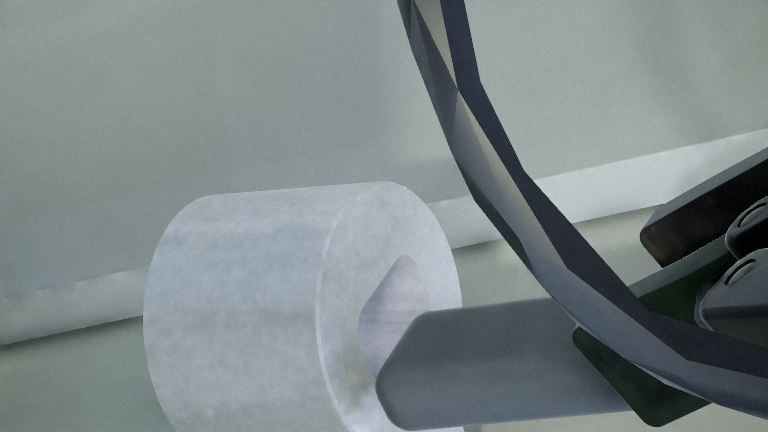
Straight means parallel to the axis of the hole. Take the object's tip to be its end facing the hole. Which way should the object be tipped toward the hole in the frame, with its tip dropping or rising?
rising

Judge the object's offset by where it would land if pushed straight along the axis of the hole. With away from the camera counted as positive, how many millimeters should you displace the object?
14 mm

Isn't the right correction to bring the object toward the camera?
No

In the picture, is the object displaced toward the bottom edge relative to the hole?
Yes

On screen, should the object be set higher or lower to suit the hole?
higher
